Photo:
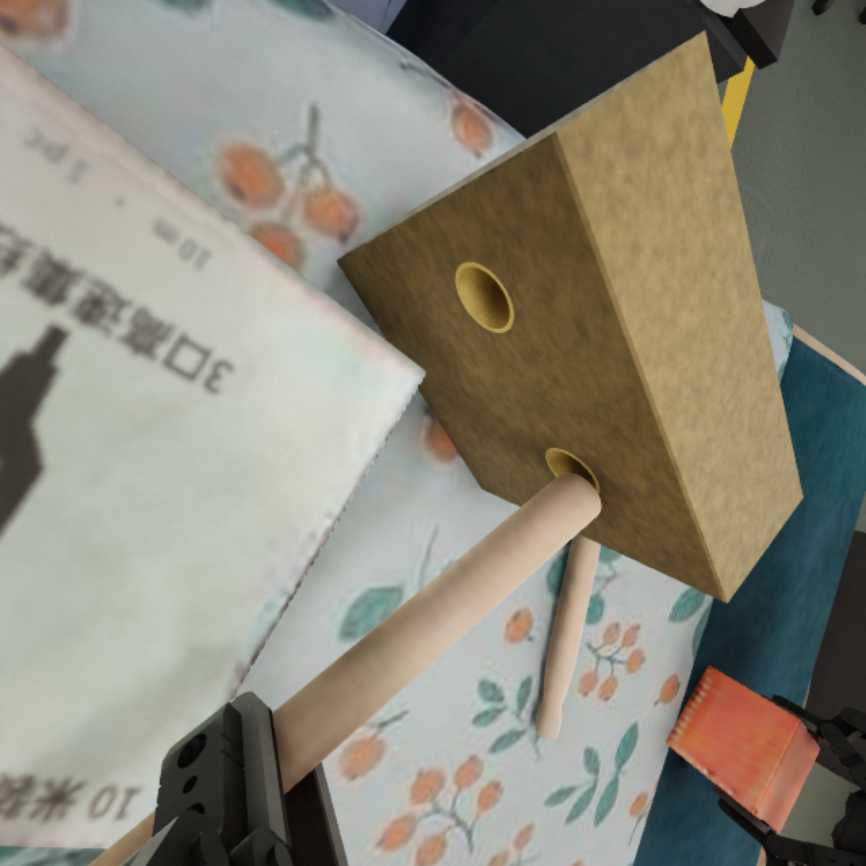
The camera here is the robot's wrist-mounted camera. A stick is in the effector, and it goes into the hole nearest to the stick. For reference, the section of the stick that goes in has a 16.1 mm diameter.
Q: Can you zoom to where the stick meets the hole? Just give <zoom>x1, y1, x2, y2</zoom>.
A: <zoom>460, 380, 710, 630</zoom>
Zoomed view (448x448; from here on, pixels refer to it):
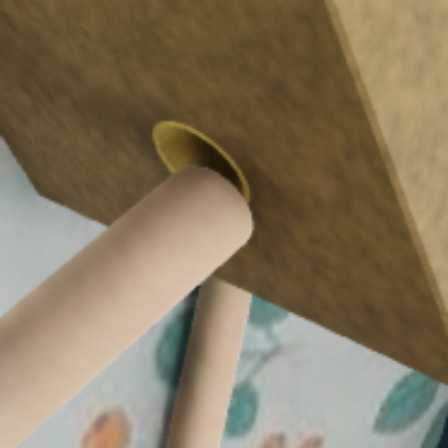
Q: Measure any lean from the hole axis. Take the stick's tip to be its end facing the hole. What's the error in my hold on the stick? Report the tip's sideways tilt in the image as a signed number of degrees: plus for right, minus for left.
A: 6°
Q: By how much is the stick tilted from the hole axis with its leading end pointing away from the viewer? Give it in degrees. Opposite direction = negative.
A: 1
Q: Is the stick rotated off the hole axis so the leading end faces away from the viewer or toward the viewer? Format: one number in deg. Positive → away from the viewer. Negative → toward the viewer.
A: 1
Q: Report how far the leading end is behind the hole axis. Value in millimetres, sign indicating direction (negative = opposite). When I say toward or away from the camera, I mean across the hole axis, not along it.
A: -3.6
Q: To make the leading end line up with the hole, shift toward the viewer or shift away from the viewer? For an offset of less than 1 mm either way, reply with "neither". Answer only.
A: away
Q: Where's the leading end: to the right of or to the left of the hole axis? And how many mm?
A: 6.5 mm right
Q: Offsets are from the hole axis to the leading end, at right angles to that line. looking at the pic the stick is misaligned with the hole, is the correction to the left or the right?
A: to the left
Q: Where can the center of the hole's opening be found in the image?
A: (199,165)
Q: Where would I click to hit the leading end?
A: (227,192)
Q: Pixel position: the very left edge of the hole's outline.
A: (160,131)
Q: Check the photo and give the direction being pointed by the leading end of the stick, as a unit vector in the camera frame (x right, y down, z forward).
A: [0.78, -0.56, 0.27]
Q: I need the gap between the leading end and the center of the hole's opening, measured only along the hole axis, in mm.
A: 2.1
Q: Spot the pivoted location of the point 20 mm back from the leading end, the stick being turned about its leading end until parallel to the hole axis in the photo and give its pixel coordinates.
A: (152,272)
